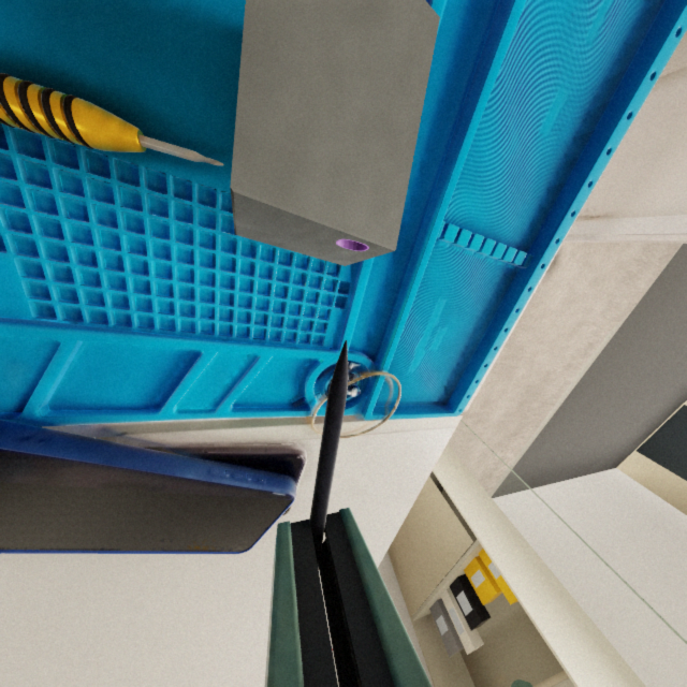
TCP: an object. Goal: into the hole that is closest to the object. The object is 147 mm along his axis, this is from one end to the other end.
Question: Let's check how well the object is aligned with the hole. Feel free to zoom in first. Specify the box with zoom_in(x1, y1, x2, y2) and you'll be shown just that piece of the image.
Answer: zoom_in(210, 220, 500, 510)
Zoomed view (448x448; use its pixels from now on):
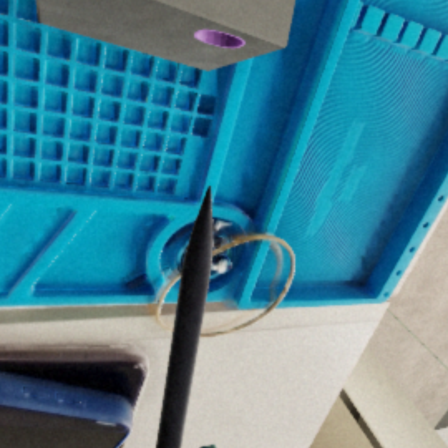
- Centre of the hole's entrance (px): (219,39)
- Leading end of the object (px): (209,185)
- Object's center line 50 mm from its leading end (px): (177,389)
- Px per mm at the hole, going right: 5.3
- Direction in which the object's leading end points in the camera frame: [0.15, -0.97, -0.21]
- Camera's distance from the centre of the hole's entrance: 6.8 cm
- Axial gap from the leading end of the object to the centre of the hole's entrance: 28.1 mm
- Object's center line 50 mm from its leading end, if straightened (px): (173,400)
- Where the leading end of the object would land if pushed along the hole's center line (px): (233,44)
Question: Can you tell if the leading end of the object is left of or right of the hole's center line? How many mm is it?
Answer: Right, 2.8 mm
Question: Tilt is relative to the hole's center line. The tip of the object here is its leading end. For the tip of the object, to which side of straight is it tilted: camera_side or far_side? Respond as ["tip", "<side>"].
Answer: ["tip", "camera_side"]
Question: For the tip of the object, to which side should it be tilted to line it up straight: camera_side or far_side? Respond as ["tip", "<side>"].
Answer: ["tip", "far_side"]
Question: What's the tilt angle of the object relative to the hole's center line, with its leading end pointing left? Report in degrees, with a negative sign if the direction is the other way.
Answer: 1
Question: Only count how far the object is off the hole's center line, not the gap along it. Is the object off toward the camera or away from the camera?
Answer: away from the camera
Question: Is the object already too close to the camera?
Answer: No
